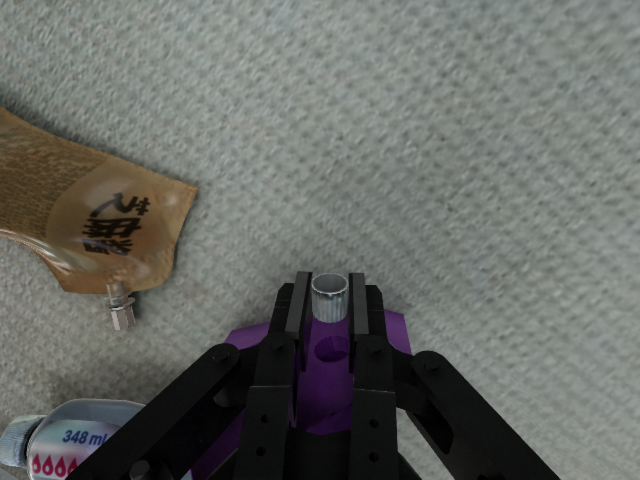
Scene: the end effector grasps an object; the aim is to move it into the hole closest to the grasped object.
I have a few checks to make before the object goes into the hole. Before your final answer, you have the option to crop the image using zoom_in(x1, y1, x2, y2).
zoom_in(280, 280, 400, 400)
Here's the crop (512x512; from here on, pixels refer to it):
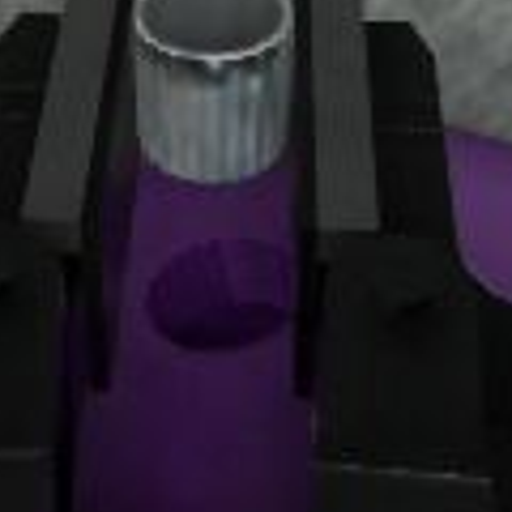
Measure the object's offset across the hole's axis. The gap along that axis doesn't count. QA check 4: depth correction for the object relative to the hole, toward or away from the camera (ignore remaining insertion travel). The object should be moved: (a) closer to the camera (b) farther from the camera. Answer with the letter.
a
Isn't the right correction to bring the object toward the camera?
Yes
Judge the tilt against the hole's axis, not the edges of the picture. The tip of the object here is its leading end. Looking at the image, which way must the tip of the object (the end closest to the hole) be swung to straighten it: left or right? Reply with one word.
right
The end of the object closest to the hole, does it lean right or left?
It leans left.
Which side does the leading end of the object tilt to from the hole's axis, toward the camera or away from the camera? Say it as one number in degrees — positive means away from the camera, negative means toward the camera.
2
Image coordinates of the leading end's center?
x=213, y=139
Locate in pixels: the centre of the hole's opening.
x=224, y=291
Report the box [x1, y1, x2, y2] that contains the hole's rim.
[145, 236, 303, 351]
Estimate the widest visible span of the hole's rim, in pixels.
161
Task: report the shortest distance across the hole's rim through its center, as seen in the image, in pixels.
110
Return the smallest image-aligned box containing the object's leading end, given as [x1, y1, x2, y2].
[138, 94, 287, 189]
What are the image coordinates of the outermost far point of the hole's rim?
x=213, y=239
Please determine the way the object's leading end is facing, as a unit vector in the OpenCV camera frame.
[0.02, 0.88, 0.47]
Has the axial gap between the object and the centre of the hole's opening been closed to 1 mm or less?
No
